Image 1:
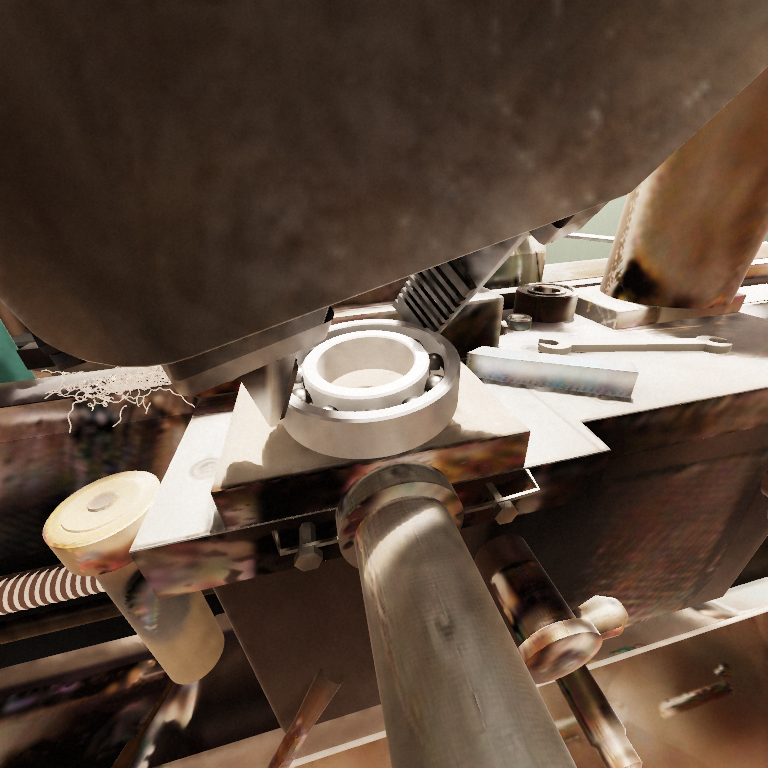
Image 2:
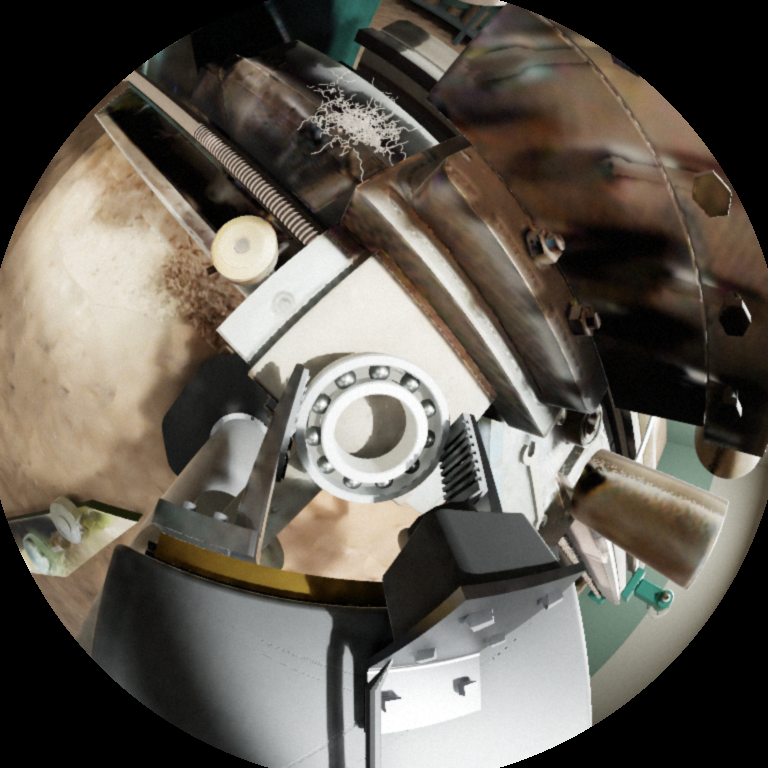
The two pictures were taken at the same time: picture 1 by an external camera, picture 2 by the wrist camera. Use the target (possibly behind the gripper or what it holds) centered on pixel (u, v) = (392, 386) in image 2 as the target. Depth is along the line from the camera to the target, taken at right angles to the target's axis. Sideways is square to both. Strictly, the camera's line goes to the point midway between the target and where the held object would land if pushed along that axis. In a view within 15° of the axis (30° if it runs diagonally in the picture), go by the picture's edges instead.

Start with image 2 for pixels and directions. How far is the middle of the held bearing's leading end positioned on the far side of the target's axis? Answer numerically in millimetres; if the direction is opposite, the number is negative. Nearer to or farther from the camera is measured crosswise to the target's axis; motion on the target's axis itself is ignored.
-5.1
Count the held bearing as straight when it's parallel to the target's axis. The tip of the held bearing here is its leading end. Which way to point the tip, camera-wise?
Toward the camera.
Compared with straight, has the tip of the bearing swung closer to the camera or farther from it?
farther
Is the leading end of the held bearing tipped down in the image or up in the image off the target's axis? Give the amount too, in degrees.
up, 5°
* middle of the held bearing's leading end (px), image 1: [369, 394]
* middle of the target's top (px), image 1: [361, 393]
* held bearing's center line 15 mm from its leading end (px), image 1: [365, 363]
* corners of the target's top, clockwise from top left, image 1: [243, 368], [442, 341], [533, 430], [207, 493]
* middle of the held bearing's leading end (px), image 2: [369, 424]
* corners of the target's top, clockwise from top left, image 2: [245, 373], [381, 247], [498, 396], [400, 508]
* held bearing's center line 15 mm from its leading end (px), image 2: [375, 434]
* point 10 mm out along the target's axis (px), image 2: [399, 389]
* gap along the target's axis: 12.5 mm
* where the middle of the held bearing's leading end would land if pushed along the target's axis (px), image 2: [363, 418]
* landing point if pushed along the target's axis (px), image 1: [371, 420]
